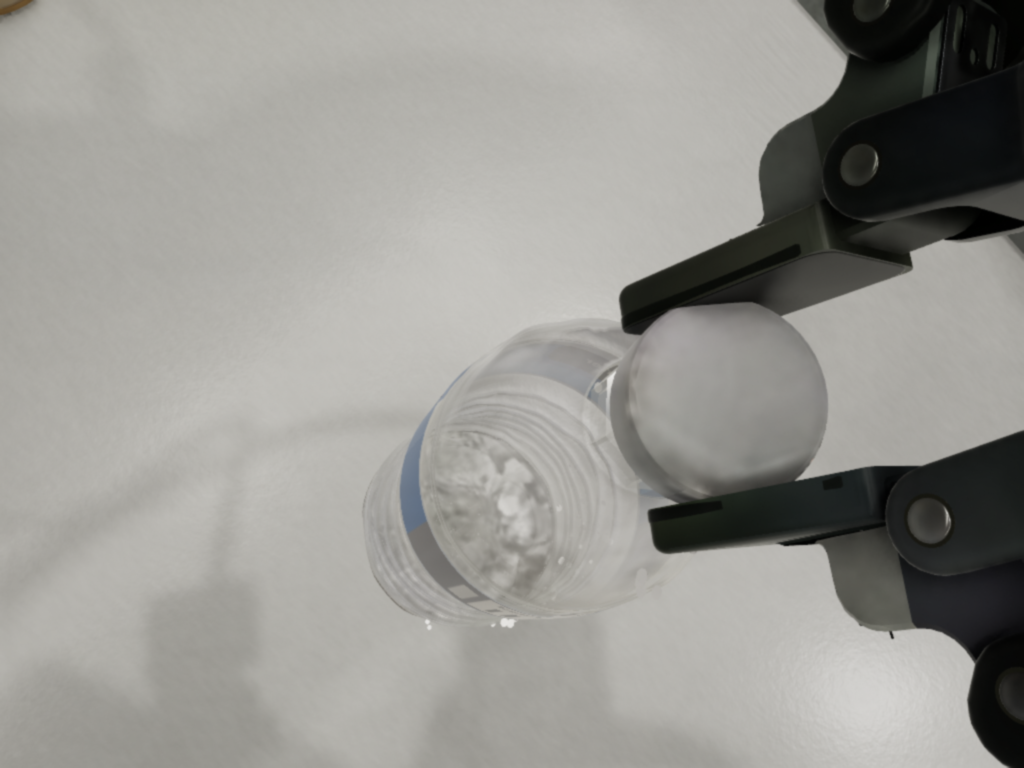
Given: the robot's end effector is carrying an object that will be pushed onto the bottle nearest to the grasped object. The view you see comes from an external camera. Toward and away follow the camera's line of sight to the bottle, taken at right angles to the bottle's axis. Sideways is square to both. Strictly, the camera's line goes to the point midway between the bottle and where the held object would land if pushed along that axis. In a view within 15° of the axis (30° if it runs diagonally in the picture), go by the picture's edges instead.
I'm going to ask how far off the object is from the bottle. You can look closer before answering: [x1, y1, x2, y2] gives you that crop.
[500, 220, 810, 530]
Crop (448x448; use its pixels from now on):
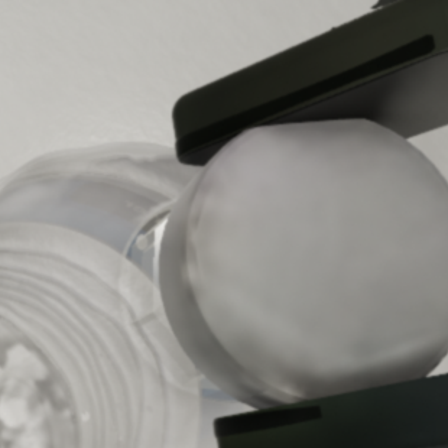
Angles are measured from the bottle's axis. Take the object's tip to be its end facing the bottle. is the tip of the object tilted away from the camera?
yes
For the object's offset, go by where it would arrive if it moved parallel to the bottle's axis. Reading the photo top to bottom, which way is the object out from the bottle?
Toward the bottom
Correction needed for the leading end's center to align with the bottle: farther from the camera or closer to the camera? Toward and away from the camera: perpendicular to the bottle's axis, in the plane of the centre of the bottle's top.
Farther
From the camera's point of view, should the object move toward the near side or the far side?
Toward the far side.
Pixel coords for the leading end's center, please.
(294, 277)
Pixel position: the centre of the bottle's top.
(249, 280)
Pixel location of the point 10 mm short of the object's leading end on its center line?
(326, 257)
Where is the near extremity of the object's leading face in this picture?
(173, 340)
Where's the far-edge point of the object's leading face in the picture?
(410, 216)
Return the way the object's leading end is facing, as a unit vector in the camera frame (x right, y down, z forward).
[-0.13, 0.22, 0.97]
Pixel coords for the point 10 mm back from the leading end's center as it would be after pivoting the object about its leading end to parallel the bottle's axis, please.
(337, 255)
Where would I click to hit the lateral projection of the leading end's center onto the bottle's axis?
(292, 257)
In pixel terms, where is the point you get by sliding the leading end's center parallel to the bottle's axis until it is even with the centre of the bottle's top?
(250, 299)
